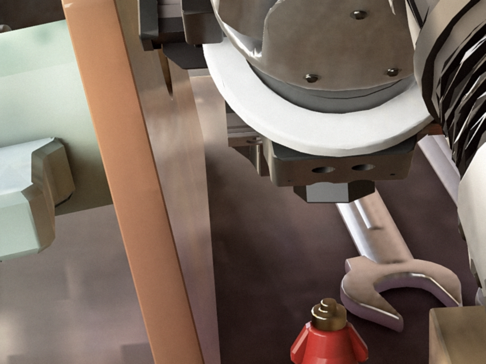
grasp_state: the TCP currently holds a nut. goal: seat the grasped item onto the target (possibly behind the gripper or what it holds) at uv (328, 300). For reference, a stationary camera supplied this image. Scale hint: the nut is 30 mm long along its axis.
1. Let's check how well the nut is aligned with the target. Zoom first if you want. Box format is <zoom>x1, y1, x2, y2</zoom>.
<zoom>230, 140, 420, 330</zoom>
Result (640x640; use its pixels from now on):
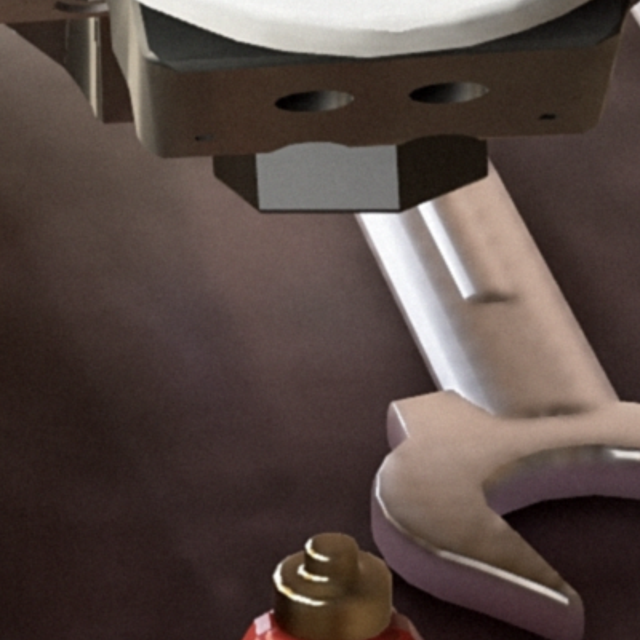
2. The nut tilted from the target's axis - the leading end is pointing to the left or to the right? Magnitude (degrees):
right, 2.4°
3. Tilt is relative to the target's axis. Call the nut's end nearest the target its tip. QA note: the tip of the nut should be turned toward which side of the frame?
Left
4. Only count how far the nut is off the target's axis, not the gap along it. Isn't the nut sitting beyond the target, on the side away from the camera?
Yes
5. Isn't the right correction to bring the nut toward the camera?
Yes
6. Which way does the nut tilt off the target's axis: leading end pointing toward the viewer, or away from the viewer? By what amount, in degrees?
toward, 7.0°
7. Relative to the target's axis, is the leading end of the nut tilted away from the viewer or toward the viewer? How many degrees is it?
toward, 7.0°
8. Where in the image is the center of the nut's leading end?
(350, 179)
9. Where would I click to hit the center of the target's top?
(331, 542)
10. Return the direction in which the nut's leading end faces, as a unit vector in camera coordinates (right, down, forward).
[0.07, 0.96, 0.28]
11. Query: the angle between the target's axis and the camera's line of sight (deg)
63.0°
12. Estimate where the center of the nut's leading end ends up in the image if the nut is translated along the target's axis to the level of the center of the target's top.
(355, 535)
